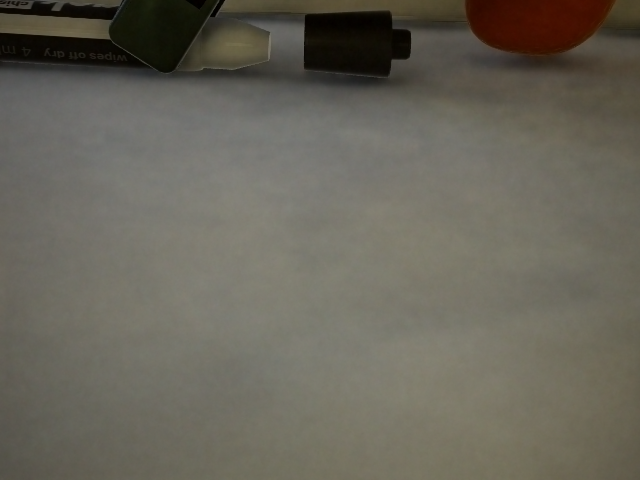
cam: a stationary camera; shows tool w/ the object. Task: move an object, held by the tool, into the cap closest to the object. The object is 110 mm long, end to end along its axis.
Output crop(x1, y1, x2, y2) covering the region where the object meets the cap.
crop(170, 0, 330, 160)
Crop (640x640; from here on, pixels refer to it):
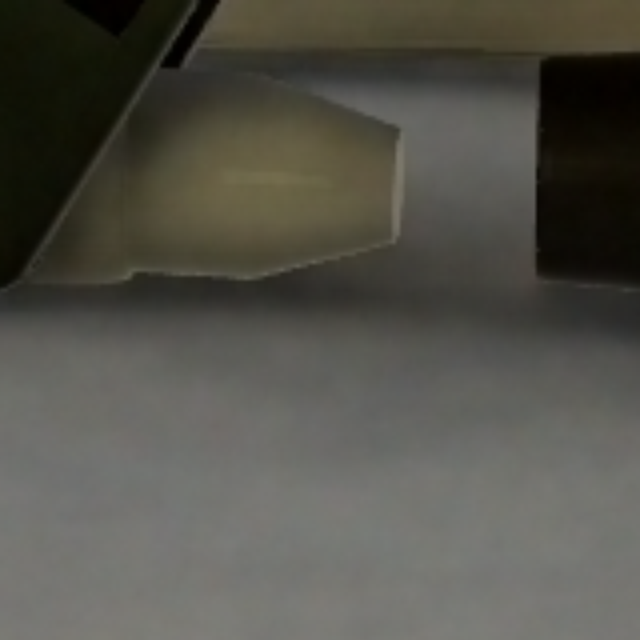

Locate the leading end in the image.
(398, 185)

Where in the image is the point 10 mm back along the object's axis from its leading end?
(258, 176)

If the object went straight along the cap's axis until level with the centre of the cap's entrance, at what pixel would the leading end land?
(536, 188)

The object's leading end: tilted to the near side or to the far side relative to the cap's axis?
Near side

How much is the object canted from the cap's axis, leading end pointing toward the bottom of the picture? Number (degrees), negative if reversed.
2
